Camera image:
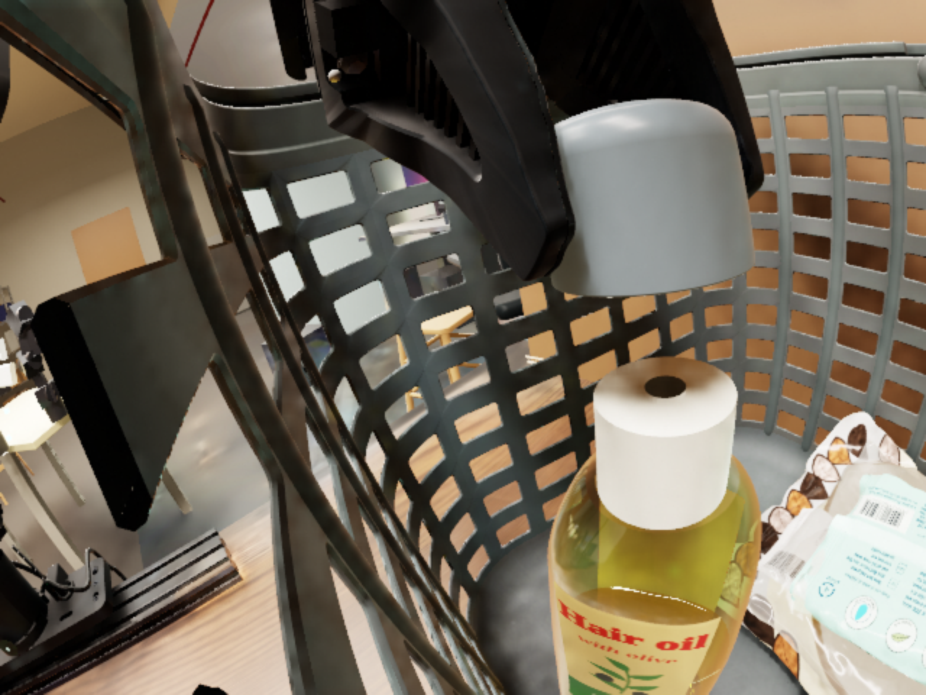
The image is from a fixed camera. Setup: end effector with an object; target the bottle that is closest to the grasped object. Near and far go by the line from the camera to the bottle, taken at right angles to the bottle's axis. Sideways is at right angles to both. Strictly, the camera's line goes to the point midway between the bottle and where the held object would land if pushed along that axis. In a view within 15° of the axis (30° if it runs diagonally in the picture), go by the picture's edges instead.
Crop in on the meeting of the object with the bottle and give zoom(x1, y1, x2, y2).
zoom(426, 30, 926, 530)
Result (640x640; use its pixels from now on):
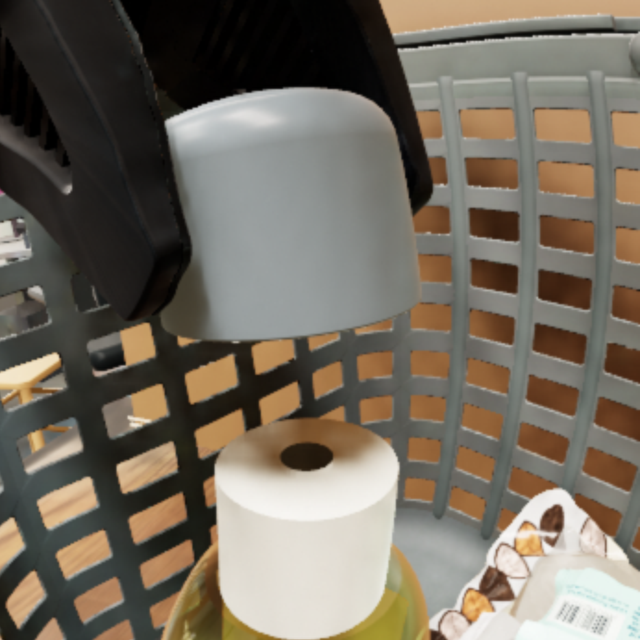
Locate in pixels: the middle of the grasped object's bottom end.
(291,303)
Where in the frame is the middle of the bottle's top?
(307,456)
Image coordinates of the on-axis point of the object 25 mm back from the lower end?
(253,107)
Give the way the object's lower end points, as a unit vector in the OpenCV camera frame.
[0.24, 0.92, 0.31]
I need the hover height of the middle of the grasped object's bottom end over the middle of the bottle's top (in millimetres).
23 mm
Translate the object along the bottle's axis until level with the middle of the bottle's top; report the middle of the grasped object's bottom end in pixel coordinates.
(298,459)
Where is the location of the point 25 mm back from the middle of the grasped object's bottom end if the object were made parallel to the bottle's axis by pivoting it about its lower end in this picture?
(262,104)
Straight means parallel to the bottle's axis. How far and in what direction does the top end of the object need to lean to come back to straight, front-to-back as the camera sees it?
3.4° toward the camera
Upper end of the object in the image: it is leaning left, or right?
left
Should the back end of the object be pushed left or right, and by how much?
Right, 2.9°
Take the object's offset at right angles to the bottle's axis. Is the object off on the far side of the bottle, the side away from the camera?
No
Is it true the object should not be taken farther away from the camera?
No
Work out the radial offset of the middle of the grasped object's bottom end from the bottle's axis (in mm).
2 mm
